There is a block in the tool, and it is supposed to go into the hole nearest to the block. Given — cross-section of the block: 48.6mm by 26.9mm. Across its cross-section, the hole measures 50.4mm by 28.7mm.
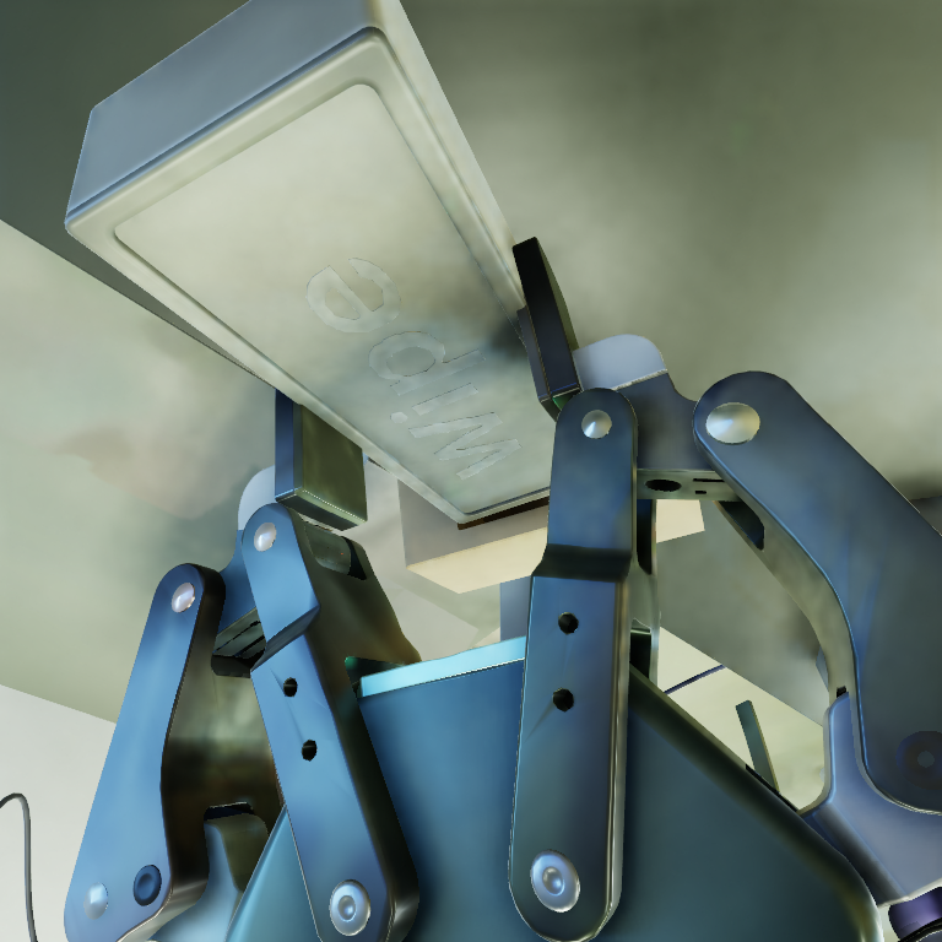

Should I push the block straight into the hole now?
Yes. It's lined up and straight, so slide it straight in.
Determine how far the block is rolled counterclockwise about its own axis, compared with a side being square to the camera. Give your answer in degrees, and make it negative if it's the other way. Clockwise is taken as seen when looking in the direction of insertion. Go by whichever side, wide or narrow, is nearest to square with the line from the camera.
-23
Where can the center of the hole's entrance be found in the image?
x=527, y=465
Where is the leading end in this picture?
x=525, y=461
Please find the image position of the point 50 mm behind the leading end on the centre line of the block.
x=455, y=376
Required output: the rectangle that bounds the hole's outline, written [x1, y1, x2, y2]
[446, 399, 620, 531]
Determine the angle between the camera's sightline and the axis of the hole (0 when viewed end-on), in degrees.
29°
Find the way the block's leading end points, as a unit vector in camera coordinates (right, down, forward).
[0.40, 0.38, 0.83]
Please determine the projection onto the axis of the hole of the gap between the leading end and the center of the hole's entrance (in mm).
1.8 mm
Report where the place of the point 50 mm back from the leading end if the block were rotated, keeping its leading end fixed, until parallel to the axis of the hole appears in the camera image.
x=459, y=379
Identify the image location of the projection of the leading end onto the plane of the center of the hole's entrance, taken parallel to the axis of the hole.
x=526, y=463
